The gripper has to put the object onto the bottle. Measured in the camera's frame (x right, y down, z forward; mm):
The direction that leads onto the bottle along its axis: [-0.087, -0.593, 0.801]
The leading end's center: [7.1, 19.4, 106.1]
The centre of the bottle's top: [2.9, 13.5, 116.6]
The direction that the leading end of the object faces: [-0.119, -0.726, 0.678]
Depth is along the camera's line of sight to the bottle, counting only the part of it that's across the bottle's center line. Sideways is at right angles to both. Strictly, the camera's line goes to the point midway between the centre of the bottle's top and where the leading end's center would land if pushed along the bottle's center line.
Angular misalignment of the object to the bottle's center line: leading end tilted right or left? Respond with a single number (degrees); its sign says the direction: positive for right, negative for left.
0

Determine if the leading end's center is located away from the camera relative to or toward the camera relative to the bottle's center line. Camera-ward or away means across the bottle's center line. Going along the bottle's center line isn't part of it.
Toward

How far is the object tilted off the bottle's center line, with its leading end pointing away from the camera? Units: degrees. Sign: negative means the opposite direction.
-11
